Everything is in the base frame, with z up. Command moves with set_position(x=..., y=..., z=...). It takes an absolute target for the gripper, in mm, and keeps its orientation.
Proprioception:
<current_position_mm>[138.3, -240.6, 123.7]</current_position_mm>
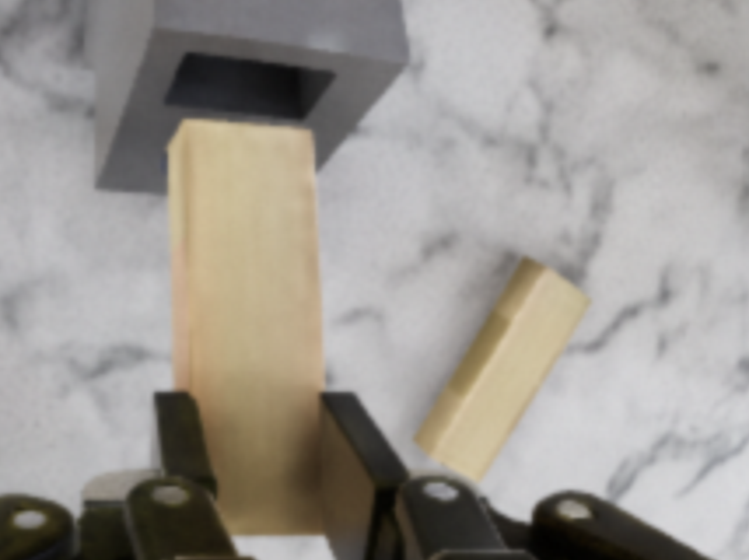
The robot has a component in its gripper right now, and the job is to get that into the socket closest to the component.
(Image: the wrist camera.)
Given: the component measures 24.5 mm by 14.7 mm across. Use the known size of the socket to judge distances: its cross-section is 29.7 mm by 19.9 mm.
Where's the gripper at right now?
[138.3, -240.6, 123.7]
